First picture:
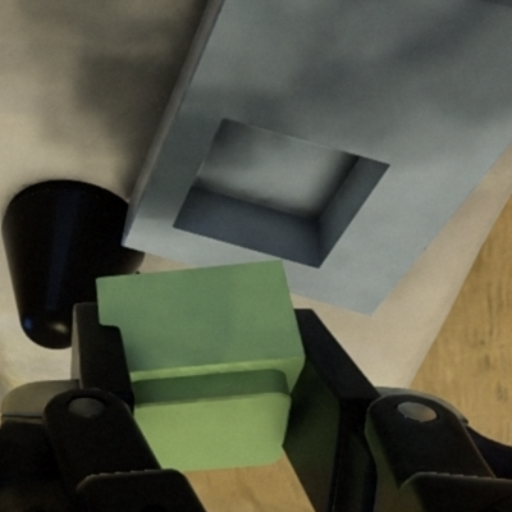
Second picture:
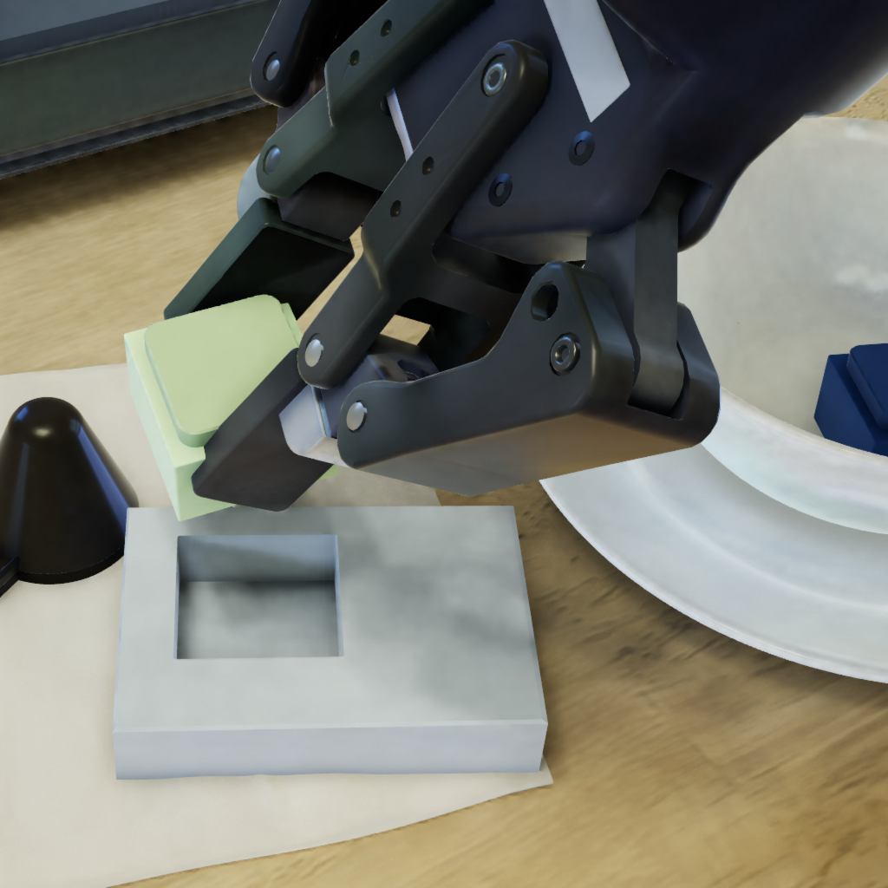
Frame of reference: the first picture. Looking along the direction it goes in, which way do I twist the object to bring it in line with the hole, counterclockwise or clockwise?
Twist it 18° clockwise.
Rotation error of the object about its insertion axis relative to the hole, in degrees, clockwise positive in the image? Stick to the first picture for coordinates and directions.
-18
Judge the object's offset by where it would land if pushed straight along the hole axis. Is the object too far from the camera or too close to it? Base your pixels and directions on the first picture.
Too far from the camera, by 0.9 mm.
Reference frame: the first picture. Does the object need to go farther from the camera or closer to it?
Closer to the camera, by 0.9 mm.
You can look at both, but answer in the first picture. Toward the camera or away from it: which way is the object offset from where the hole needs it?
Away
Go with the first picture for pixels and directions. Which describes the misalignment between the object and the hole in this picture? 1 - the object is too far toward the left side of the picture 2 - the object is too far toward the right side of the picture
1
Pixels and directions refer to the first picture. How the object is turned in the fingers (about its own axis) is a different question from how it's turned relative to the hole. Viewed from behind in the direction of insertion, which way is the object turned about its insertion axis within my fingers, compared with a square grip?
Anticlockwise
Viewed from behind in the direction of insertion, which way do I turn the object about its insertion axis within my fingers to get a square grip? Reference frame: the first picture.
Clockwise
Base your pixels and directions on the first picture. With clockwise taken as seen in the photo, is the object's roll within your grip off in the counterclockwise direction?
Yes
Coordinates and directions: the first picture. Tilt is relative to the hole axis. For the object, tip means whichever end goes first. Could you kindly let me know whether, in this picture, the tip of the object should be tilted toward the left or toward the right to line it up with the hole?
The tip should be tilted toward the right.
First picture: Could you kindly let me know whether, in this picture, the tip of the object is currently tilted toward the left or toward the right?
The tip is tilted toward the left.
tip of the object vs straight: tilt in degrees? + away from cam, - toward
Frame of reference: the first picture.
-5°
